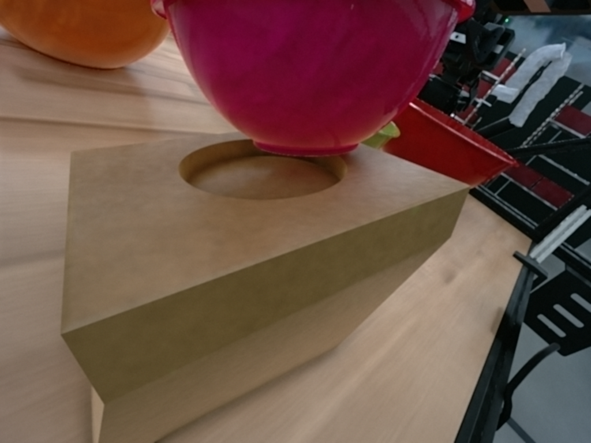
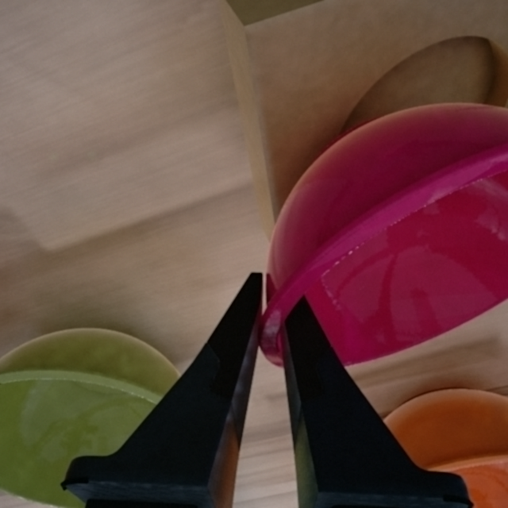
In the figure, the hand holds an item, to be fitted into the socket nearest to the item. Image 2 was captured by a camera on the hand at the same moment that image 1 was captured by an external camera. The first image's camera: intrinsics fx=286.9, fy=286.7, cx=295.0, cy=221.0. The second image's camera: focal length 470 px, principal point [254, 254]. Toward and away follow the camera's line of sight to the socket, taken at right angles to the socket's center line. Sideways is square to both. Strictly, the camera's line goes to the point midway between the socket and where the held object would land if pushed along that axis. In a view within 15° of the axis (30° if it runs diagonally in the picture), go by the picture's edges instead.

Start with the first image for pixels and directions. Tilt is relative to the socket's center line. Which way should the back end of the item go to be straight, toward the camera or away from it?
Toward the camera, by 4°.
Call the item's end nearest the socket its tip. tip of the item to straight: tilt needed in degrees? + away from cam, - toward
+4°
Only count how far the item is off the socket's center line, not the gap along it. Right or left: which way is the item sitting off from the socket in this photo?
right
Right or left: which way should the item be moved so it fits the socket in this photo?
left
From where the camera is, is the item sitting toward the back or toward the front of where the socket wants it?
back
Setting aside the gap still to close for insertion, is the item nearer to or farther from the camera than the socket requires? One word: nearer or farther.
farther
